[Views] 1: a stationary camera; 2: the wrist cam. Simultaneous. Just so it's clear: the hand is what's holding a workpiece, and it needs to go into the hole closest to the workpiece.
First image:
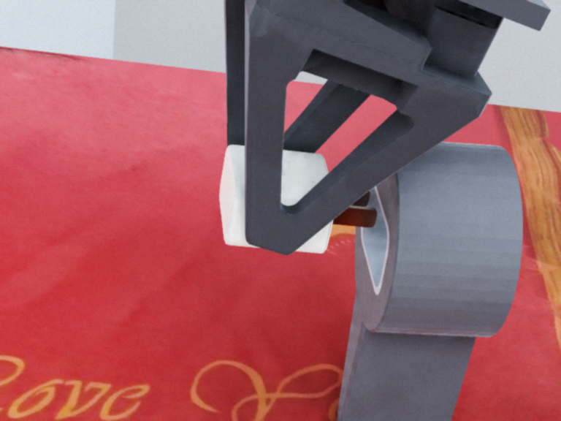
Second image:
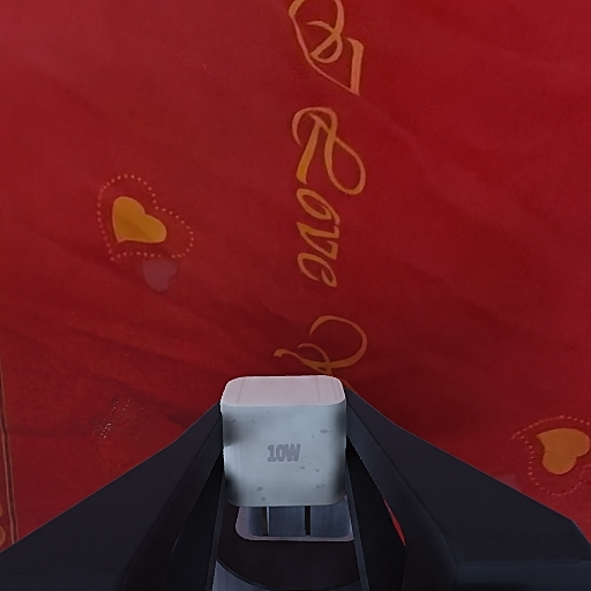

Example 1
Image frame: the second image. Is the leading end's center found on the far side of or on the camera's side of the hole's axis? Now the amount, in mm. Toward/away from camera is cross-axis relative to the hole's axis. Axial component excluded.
Camera's side, 12.0 mm

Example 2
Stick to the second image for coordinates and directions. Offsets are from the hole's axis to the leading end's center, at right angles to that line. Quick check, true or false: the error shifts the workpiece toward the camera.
True

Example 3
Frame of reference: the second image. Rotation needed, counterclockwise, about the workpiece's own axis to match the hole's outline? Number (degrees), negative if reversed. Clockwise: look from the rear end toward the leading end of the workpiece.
-2

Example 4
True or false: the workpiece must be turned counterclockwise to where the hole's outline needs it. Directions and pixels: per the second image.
False

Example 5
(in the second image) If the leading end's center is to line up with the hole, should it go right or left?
Right

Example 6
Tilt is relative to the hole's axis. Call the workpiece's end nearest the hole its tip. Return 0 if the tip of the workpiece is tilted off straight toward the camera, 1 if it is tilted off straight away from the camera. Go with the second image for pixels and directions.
1

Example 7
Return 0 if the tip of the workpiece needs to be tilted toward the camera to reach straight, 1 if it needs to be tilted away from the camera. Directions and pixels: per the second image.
0

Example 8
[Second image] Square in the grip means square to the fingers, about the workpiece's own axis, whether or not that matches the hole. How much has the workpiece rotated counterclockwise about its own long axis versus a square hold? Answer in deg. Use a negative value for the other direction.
-1

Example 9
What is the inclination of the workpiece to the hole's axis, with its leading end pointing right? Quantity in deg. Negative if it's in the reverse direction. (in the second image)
1
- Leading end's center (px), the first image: (372, 207)
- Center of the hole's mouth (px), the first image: (374, 234)
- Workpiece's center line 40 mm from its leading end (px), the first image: (245, 195)
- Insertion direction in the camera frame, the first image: [0.99, 0.06, 0.13]
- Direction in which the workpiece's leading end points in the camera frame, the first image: [0.98, 0.10, 0.17]
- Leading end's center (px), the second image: (286, 530)
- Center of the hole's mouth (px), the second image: (299, 514)
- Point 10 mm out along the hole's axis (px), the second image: (299, 486)
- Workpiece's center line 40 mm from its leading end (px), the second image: (284, 408)
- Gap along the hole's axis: 3.3 mm
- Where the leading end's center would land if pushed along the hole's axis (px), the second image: (286, 539)
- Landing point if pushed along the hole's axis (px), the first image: (382, 208)
